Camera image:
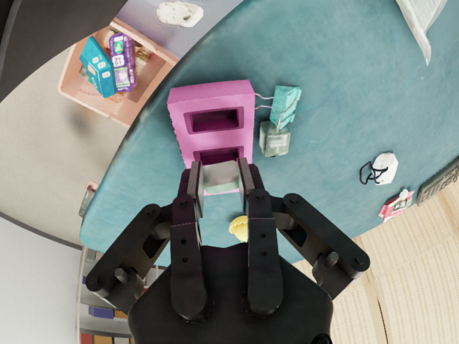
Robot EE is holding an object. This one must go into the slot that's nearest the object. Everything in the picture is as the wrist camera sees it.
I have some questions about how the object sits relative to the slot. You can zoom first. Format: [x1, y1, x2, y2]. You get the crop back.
[170, 120, 270, 220]
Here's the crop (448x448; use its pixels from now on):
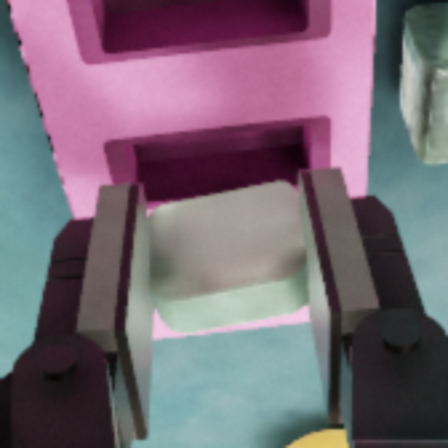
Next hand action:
Tilt the object's tail end 2° to the far side, pivoting on its leading end. Turn it 8° clockwise, as seen from its tail end. Move the object 3 mm to the near side. Then slide it straight in.
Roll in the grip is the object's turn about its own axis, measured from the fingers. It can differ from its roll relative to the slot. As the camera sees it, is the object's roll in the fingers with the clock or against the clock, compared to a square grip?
against the clock
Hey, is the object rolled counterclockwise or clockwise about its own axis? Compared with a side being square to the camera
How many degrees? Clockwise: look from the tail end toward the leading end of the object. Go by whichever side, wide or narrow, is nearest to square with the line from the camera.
counterclockwise, 9°
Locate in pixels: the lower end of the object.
(225, 211)
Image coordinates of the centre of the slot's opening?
(220, 165)
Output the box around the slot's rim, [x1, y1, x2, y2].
[123, 124, 311, 204]
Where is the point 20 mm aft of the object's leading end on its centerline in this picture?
(233, 301)
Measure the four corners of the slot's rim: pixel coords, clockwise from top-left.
(123, 145), (310, 124), (311, 184), (137, 204)
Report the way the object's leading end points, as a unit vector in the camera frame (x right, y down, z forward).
[-0.10, -0.75, 0.66]
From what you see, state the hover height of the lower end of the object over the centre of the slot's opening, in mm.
8 mm
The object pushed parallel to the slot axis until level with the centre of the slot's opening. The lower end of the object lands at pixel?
(221, 176)
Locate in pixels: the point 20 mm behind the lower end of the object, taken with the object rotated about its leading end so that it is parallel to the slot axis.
(234, 304)
